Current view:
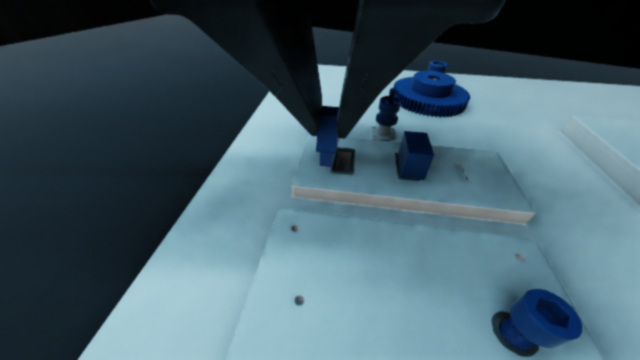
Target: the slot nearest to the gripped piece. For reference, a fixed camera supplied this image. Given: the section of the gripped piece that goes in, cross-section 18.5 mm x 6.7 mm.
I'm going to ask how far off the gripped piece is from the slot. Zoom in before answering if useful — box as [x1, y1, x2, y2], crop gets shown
[270, 90, 380, 200]
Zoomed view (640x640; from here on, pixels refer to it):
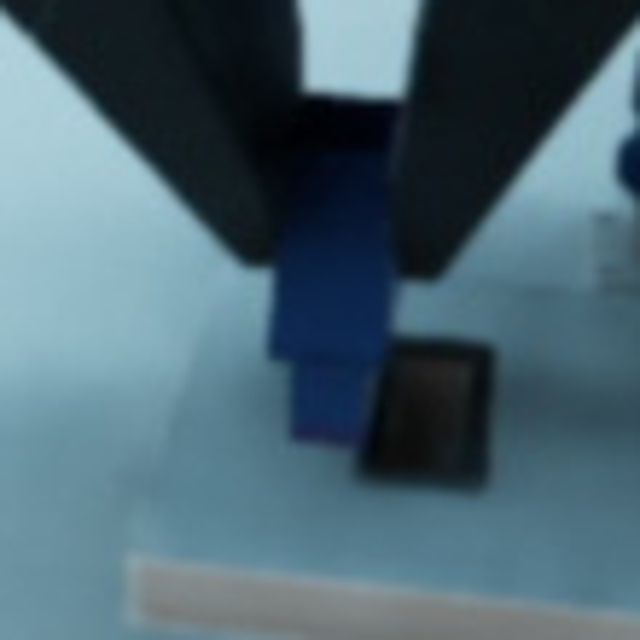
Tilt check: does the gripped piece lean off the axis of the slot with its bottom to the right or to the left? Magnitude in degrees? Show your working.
Bottom at x=341, y=383
20 mm back along its center line: x=347, y=189
If it were straight, that would be at x=351, y=190
The difference has a component of 3.6 px to the left
At about 12.04 px/mm, that's 3.6 / 12.04 = 0.3 mm
Its upper end leans asin(0.3 / 20) = 1° that way, so its bottom points to the right
=> 1 degree right
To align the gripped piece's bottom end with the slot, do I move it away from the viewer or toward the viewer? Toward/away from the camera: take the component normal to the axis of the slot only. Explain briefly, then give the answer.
Bottom at x=341, y=383, slot at x=428, y=408
Gap along the axis ≈ 6.6 mm
Pushed straight in, it lands at x=338, y=439
Its miss has a component of 37.3 px toward the viewer
Scale that way ≈ 6.43 px/mm
Offset = 37.3 / 6.43 = 5.8 mm
=> Away
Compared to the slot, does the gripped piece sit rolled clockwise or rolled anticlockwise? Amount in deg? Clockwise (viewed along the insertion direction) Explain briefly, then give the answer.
Across its bottom, its midline runs from x=305, y=380 to x=377, y=387
Matched to the slot, that would run from x=305, y=380 to x=377, y=386
So it's rolled about 2° clockwise
=> 2 degrees clockwise
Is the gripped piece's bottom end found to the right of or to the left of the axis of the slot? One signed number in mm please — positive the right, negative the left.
-8.4
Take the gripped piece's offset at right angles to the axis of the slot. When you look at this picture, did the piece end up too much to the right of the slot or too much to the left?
left
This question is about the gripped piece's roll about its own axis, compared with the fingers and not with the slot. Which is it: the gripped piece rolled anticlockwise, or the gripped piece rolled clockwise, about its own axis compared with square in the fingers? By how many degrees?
1 degree clockwise
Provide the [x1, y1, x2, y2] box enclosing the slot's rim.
[381, 347, 471, 476]
